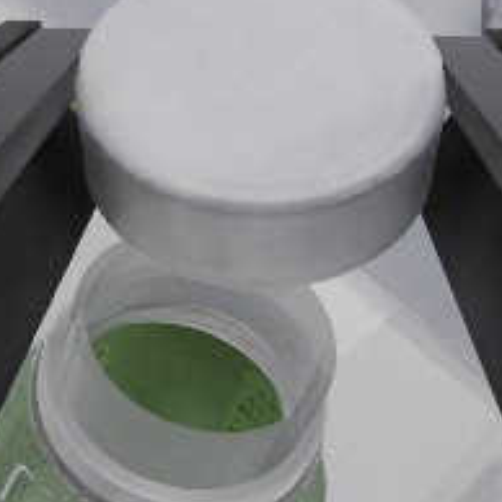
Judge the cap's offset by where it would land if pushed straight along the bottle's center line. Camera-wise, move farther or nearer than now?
Nearer
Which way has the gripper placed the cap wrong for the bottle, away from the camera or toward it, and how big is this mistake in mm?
Away from the camera, 8 mm.
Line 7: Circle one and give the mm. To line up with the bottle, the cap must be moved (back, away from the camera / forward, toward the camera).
Forward, toward the camera, 8 mm
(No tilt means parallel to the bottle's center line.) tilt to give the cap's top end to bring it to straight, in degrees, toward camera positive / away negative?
-10°
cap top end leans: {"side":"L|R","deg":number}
{"side":"L","deg":13}
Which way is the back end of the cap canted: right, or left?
It's canted left.
